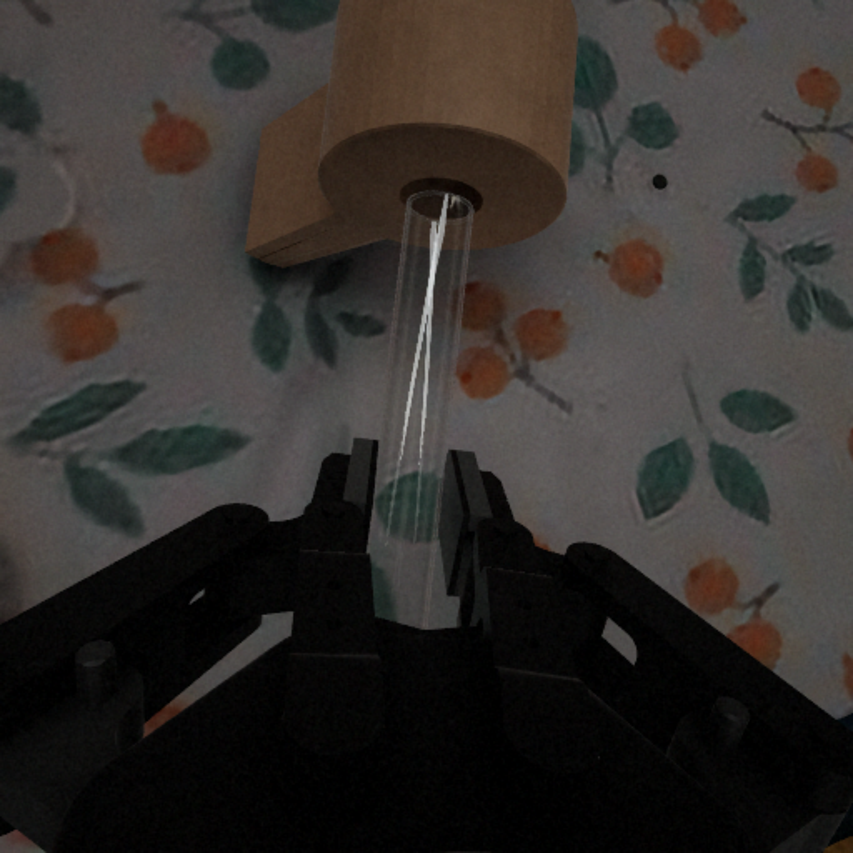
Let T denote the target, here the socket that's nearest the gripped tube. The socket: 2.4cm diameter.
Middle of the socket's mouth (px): x=441, y=199
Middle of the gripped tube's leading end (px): x=440, y=206
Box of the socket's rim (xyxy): [399, 177, 482, 218]
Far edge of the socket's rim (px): x=439, y=218
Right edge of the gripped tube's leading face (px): x=474, y=210
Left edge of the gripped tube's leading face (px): x=406, y=202
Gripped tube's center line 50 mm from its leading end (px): x=420, y=375
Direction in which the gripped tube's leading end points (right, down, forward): [0.11, -0.99, 0.11]
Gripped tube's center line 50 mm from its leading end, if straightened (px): x=424, y=374
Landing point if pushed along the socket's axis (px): x=440, y=202

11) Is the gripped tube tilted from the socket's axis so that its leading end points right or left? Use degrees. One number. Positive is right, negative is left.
1
